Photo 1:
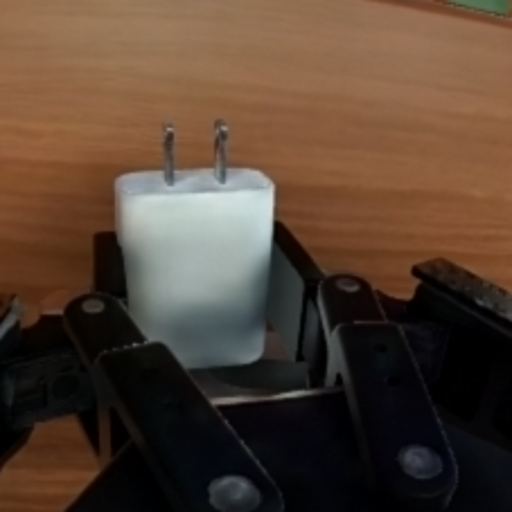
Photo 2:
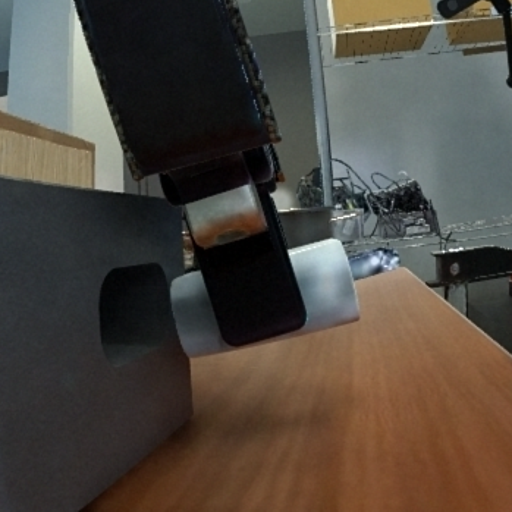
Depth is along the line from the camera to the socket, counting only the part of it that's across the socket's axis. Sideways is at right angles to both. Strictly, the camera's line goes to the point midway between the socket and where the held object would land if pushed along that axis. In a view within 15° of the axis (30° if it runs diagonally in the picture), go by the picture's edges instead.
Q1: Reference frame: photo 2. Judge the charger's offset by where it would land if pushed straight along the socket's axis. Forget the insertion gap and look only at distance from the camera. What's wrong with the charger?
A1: Too far from the camera.
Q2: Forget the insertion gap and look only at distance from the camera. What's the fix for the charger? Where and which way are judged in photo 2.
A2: Move it toward the camera.
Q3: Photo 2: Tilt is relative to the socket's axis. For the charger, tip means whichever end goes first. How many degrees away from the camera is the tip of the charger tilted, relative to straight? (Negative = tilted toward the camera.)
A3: -8°
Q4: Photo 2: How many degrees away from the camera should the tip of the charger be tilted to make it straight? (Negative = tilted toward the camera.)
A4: 8°
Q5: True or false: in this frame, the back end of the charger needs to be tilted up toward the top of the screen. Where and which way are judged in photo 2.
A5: False
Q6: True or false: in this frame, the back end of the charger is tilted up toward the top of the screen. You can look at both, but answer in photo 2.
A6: True
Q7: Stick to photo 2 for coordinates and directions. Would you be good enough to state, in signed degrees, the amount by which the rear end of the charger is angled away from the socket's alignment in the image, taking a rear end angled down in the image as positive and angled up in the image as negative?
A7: -12°
